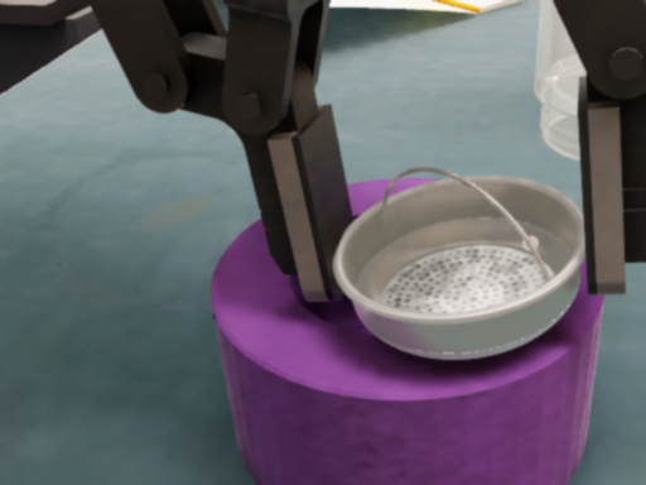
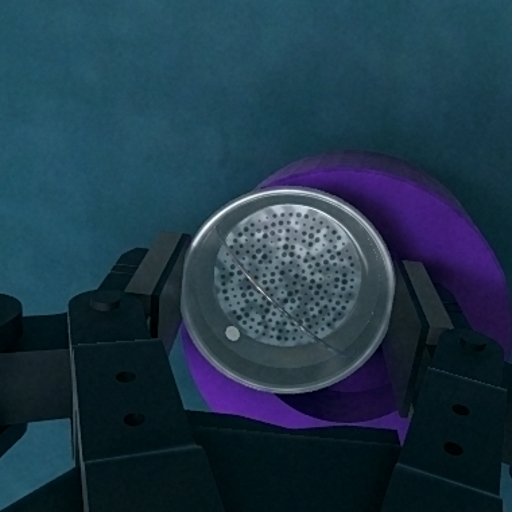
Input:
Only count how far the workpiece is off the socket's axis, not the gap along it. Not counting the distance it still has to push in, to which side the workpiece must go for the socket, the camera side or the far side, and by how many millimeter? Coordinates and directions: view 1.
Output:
To the far side, 17.1 mm.
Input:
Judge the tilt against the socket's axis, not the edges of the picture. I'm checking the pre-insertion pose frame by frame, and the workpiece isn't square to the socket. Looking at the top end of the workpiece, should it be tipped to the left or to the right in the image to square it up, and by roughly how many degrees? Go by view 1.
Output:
To the right, about 9°
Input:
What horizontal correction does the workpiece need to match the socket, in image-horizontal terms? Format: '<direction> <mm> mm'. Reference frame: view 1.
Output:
left 14.1 mm
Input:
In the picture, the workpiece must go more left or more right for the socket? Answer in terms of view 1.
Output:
More left
